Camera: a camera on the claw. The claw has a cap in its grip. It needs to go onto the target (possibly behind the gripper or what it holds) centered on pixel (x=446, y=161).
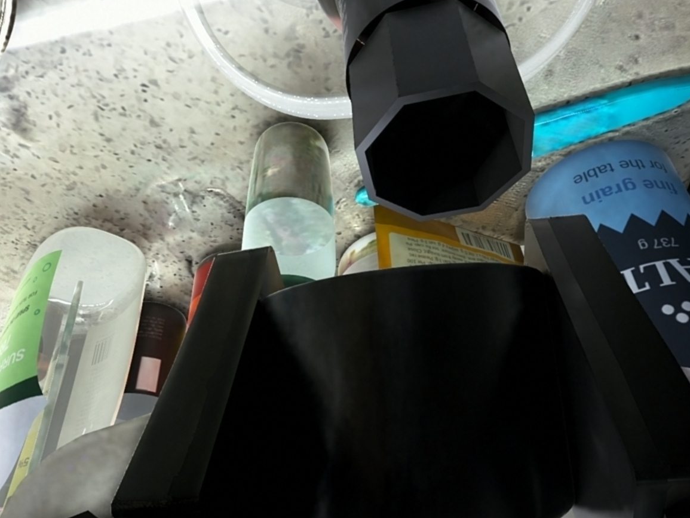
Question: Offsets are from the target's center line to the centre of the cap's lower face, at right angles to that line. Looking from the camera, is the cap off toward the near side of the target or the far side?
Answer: Near side
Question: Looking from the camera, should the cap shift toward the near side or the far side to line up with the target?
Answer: Far side
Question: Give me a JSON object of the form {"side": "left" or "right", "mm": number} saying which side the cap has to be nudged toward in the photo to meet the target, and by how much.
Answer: {"side": "right", "mm": 9}
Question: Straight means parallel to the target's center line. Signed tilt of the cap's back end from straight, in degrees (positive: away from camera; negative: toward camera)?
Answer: +24°
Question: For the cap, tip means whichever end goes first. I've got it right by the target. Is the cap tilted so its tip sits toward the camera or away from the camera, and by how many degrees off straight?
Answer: Tip toward the camera, 24°
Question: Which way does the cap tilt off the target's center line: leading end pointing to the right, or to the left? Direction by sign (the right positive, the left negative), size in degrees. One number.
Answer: 2
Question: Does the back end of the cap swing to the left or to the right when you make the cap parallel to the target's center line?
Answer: Right
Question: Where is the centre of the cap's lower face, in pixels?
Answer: (397, 294)
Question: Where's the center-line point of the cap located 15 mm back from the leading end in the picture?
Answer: (410, 419)
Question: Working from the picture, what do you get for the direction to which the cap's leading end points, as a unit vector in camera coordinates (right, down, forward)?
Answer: [-0.09, -0.98, 0.19]
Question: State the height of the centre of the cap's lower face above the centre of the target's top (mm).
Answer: 28
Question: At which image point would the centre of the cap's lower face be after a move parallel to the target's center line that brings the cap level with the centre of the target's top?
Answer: (380, 143)
